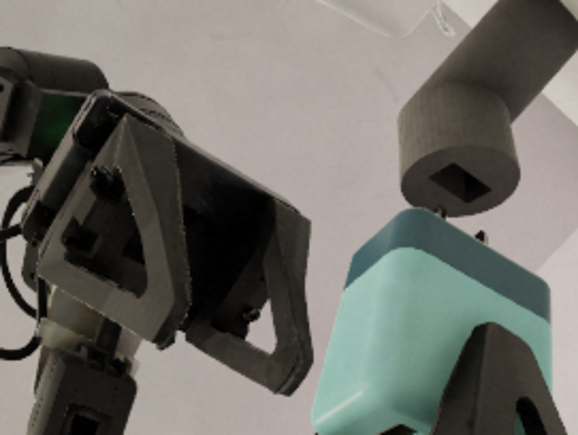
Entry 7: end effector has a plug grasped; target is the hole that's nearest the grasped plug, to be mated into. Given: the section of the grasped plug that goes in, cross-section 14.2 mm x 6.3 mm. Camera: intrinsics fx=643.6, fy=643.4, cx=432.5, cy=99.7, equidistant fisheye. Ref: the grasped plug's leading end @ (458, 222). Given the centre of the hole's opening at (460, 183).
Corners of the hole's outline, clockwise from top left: (427, 177), (453, 162), (493, 190), (467, 203)
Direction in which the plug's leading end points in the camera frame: [0.11, -0.55, 0.83]
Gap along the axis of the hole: 9.7 mm

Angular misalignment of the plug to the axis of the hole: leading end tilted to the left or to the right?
Right

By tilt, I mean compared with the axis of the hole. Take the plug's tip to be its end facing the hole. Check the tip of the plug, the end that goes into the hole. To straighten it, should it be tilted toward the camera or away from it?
Toward the camera

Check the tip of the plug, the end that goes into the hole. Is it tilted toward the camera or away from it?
Away from it

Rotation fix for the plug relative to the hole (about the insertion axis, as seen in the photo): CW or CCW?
CW

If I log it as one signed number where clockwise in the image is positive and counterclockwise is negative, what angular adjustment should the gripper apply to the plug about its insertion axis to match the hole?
14°

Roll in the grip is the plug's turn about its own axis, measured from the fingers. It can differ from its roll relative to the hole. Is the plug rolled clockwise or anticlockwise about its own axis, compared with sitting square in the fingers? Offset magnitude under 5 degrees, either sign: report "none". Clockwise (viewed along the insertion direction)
Anticlockwise
